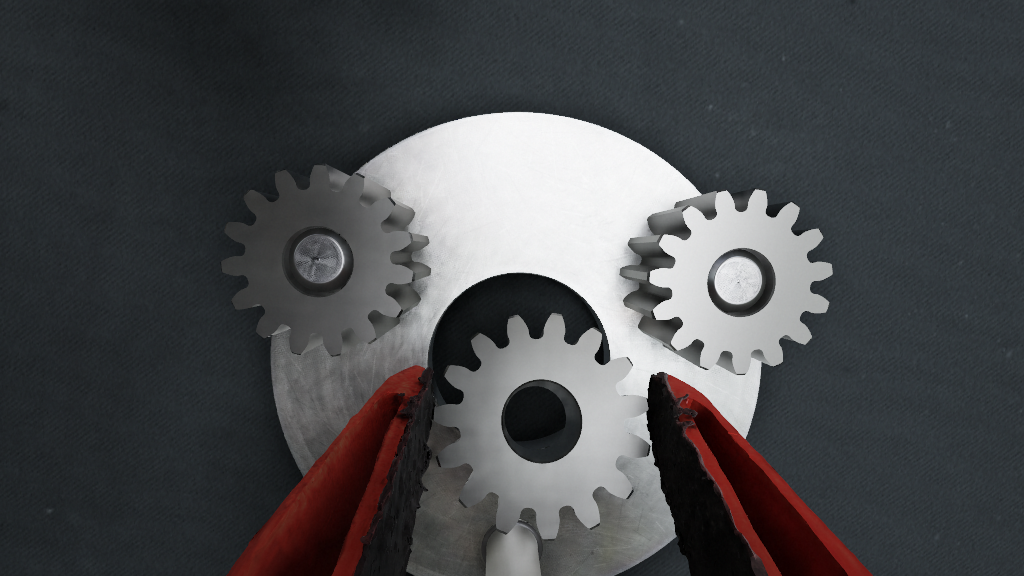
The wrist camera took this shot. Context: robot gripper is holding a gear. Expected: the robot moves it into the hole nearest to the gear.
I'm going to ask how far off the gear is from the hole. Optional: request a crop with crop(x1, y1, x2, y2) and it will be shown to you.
crop(380, 206, 750, 576)
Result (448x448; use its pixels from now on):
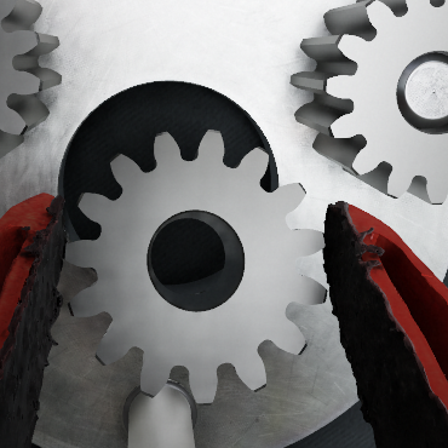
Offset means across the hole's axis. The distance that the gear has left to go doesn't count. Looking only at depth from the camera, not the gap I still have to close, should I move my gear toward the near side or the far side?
Toward the near side.
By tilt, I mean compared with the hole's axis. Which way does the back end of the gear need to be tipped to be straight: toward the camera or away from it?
The back end needs to be tipped away from the camera.
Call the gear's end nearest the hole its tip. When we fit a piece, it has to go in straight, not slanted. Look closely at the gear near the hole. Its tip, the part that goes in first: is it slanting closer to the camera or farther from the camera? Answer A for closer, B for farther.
B
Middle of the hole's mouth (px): (168, 191)
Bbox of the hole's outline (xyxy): [59, 81, 278, 297]
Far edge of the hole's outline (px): (189, 296)
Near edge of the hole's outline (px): (147, 82)
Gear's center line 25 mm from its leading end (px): (195, 259)
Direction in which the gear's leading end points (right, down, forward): [0.00, 0.24, 0.97]
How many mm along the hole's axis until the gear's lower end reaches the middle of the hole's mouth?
Hard to tell when looking along the axis: about 15 to 30 mm. A side view would help.
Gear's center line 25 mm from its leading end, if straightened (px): (199, 310)
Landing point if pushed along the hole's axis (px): (182, 229)
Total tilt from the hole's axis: 18°
